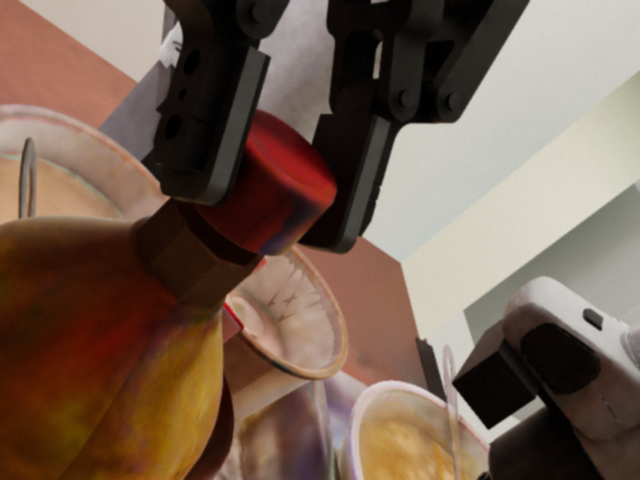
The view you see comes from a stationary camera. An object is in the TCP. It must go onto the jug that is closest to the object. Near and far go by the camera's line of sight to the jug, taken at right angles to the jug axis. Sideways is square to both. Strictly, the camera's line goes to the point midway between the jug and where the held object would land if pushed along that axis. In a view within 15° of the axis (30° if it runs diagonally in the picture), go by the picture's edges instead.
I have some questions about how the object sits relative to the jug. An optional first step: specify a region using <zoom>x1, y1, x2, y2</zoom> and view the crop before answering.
<zoom>120, 120, 320, 320</zoom>
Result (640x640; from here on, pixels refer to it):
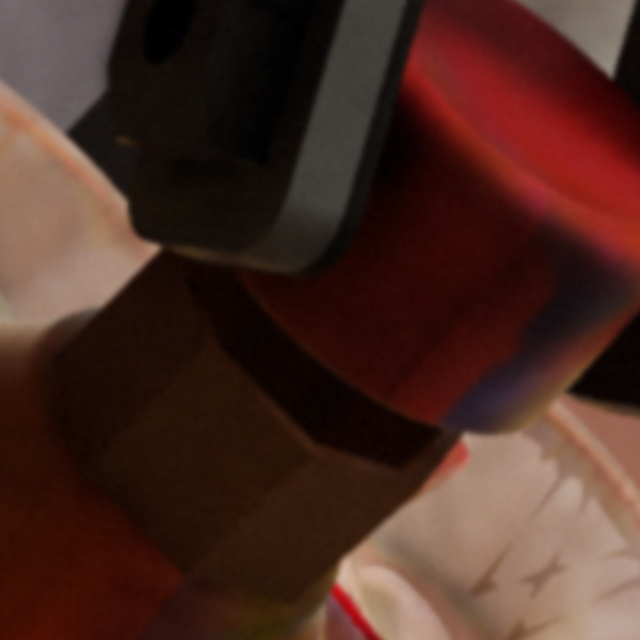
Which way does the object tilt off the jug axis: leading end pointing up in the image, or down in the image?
Down
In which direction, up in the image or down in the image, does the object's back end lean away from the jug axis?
Up
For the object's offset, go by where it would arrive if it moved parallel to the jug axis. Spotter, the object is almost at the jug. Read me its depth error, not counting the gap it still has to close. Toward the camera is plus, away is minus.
-5 mm
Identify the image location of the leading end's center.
(373, 282)
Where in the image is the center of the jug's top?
(322, 337)
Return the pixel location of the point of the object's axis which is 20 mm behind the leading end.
(517, 111)
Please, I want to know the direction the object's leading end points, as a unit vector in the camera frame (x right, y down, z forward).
[-0.62, 0.67, 0.42]
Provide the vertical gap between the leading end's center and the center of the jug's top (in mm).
4 mm
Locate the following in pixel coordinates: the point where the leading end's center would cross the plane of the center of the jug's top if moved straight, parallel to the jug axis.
(341, 312)
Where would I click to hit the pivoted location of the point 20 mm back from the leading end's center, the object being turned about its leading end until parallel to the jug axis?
(534, 129)
